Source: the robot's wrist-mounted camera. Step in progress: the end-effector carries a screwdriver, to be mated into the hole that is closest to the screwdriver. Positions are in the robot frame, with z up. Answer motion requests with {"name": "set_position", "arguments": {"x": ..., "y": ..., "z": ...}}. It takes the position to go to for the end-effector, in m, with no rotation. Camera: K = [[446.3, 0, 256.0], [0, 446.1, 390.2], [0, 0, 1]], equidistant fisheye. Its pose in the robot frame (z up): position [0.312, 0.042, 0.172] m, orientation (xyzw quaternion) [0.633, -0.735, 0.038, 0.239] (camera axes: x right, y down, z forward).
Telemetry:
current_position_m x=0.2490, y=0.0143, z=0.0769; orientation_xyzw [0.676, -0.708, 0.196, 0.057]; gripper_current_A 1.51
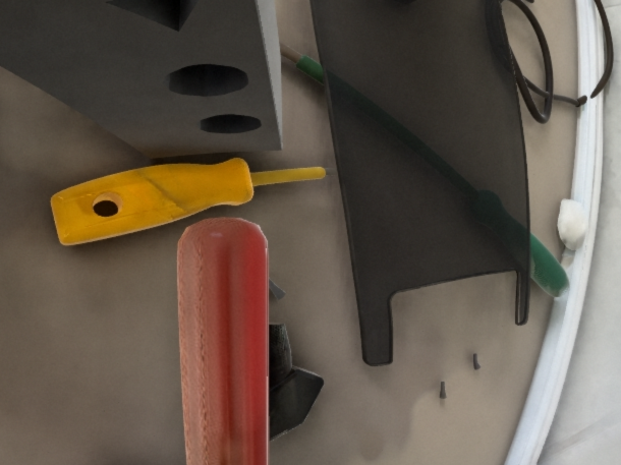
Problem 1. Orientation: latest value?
[0.676, -0.708, 0.196, 0.057]
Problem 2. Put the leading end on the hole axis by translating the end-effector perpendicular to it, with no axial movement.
{"name": "set_position", "arguments": {"x": 0.2490, "y": 0.0142, "z": 0.0658}}
